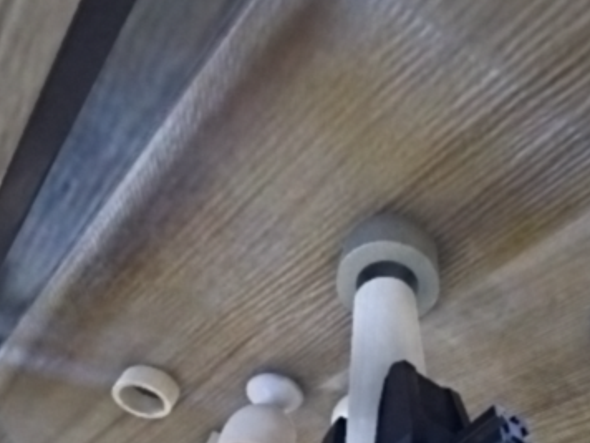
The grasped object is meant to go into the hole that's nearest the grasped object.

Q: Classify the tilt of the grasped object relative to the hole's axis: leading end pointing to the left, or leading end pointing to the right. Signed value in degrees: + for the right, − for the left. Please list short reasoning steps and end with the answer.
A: Leading end at [384, 302]
30 mm back along its center line: [386, 343]
If it were straight, that would be at [380, 345]
The difference has a component of 5.7 px to the right
At about 2.31 px/mm, that's 5.7 / 2.31 = 2.5 mm
Its tail end leans asin(2.5 / 30) = 5° that way, so its leading end points to the left
Answer: -5

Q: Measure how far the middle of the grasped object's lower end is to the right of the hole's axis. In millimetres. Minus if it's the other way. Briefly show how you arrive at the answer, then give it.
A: Leading end at [384, 302], hole at [387, 287]
Gap along the axis ≈ 8.2 mm
Pushed straight in, it lands at [385, 292]
Its miss has a component of 0.9 px to the left
Scale that way ≈ 1.97 px/mm
Offset = 0.9 / 1.97 = 0.5 mm
Answer: -0.5
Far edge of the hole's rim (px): [384, 311]
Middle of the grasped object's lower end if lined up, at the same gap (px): [386, 297]
